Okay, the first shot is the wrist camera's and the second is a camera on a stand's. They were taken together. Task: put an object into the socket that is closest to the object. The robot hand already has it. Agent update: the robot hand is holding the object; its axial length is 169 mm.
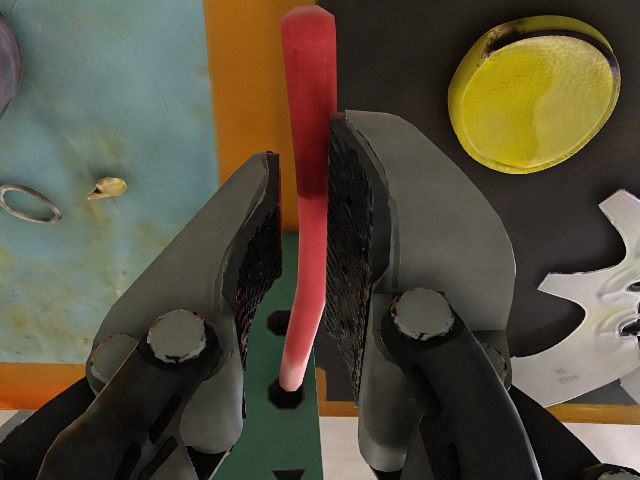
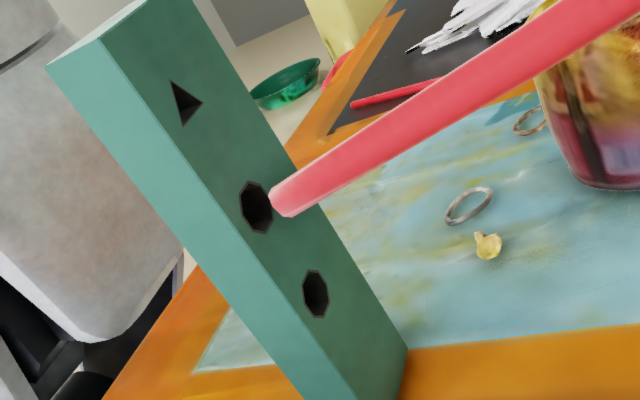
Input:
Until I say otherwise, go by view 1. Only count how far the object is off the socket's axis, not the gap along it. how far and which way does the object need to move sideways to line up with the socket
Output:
1.5 mm left

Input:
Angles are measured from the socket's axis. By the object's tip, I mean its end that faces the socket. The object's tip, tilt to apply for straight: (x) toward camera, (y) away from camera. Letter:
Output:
x
